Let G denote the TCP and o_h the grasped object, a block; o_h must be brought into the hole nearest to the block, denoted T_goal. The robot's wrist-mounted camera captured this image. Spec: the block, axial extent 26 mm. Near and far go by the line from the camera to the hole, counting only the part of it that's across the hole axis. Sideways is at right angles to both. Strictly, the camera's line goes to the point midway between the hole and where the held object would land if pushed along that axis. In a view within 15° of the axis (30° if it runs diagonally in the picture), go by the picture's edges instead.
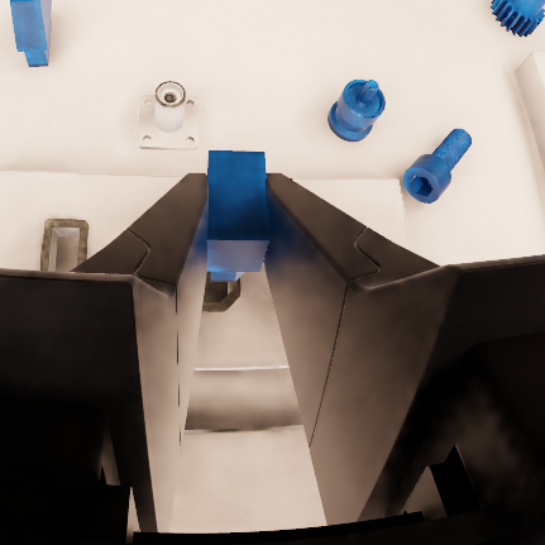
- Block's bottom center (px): (229, 248)
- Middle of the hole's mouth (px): (212, 266)
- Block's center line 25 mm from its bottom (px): (236, 194)
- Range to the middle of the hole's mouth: 13.4 cm
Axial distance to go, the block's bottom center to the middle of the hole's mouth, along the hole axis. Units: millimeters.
Can't tell exactly from nearly end-on: roughly 0 to 11 mm. A look from the side would settle it.
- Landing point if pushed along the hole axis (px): (226, 255)
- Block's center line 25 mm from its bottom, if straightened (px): (246, 214)
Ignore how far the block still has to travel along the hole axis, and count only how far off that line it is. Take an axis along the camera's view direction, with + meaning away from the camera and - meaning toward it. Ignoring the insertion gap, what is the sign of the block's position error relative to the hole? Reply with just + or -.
+
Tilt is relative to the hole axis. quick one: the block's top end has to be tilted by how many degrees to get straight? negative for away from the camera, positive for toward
+7°
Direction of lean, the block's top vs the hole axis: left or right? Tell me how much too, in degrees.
Left, 8°
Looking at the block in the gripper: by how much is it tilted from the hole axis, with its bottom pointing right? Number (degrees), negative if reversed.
8
